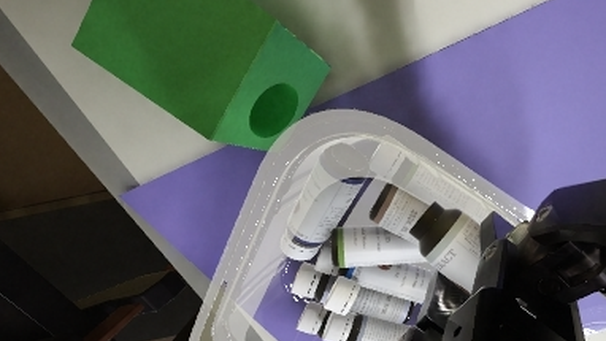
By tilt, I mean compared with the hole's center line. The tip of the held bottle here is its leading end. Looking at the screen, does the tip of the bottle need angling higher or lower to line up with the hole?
Lower
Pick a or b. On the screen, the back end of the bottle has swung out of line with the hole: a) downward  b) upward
a
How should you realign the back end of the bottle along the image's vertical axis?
Tilt it up
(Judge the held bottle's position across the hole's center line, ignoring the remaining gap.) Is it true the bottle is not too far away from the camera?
Yes
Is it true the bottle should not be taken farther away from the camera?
No
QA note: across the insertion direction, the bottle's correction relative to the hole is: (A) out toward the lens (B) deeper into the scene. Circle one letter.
B
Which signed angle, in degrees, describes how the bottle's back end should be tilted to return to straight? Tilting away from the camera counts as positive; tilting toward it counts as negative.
-3°
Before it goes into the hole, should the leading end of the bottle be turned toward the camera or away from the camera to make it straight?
away
